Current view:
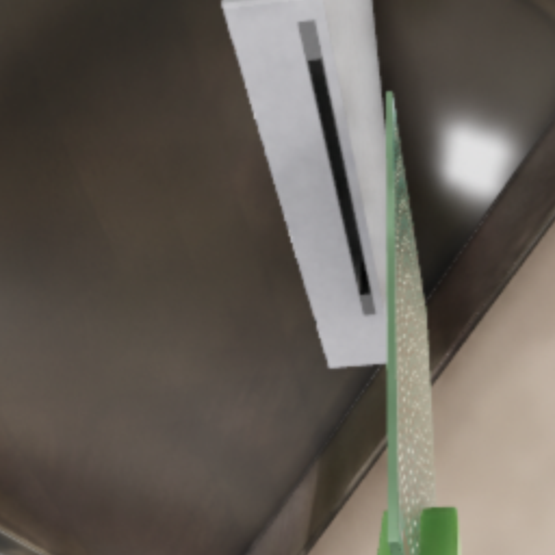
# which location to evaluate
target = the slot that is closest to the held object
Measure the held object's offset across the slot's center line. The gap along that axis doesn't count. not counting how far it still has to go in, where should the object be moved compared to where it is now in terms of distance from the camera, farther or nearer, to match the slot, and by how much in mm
nearer, 4 mm

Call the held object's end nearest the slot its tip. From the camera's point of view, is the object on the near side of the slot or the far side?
The far side.

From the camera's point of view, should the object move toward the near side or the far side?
Toward the near side.

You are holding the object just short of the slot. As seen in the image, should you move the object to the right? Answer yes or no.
No

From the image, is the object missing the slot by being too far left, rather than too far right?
No

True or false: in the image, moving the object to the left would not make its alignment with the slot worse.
True
